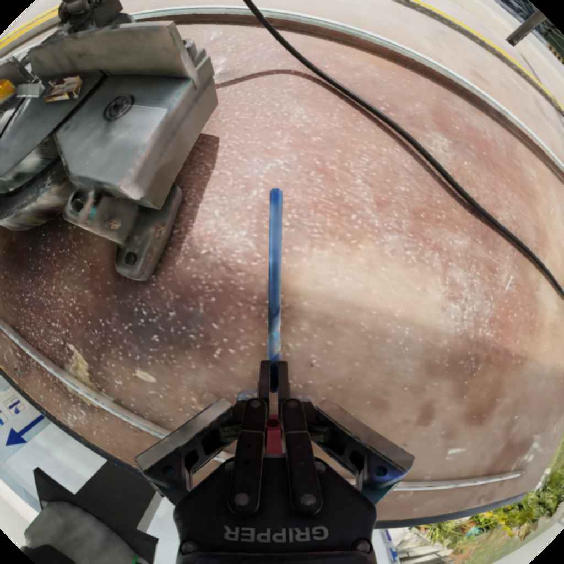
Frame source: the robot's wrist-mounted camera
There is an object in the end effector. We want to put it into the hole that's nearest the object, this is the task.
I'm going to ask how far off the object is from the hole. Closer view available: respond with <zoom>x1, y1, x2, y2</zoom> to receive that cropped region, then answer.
<zoom>240, 360, 350, 470</zoom>
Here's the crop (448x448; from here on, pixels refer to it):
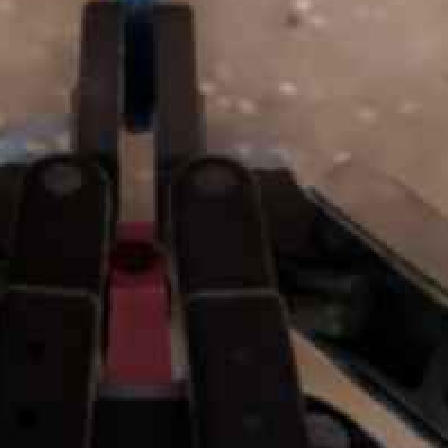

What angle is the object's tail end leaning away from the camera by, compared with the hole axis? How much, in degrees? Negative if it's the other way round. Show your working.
Leading end at (137, 129)
20 mm back along its center line: (138, 32)
If it were straight, that would be at (139, 33)
The difference has a component of 1.2 px further from the camera
At about 2.85 px/mm, that's 1.2 / 2.85 = 0.4 mm
Its tail end leans asin(0.4 / 20) = 1° that way, so its leading end points nearer to the camera
Answer: 1

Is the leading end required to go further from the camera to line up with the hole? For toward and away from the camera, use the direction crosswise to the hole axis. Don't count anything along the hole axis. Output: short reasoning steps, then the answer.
Leading end at (137, 129), hole at (132, 256)
Gap along the axis ≈ 32.8 mm
Pushed straight in, it lands at (135, 262)
Its miss has a component of 6.2 px nearer to the camera
Scale that way ≈ 3.29 px/mm
Offset = 6.2 / 3.29 = 1.9 mm
Answer: Yes

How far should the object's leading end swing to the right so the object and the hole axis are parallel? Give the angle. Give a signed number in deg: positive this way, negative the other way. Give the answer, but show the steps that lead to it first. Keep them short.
Leading end at (137, 129)
20 mm back along its center line: (138, 32)
If it were straight, that would be at (139, 33)
The difference has a component of 0.8 px to the left
At about 5.9 px/mm, that's 0.8 / 5.9 = 0.1 mm
Its tail end leans asin(0.1 / 20) = 0° that way
Answer: 0

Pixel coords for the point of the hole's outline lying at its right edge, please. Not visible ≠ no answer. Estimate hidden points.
(160, 257)

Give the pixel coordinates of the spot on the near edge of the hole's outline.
(132, 274)

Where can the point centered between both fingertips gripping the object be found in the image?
(138, 42)

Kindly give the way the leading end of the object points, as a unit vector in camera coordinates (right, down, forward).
[-0.02, 0.99, 0.16]

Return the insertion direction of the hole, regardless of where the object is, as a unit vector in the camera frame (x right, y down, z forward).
[-0.03, 0.98, 0.18]

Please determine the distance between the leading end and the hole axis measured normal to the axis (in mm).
2.0 mm
